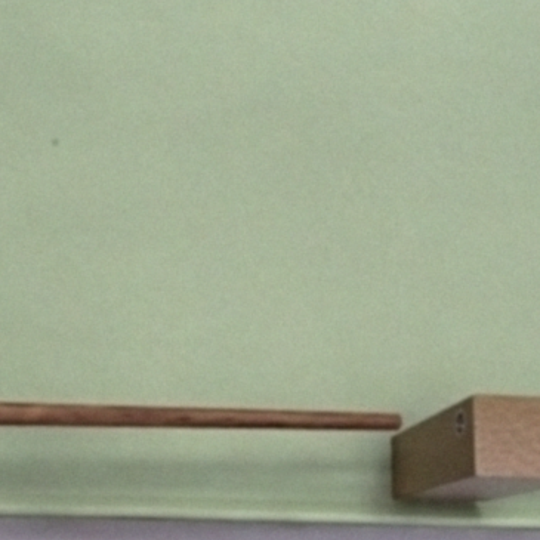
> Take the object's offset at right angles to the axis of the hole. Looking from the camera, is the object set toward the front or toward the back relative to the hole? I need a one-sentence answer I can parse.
It is set toward the back.

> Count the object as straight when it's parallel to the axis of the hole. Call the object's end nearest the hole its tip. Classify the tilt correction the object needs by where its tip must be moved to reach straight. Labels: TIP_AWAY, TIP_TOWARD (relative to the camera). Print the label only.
TIP_TOWARD

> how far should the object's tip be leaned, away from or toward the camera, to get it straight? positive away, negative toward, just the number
-11.5°
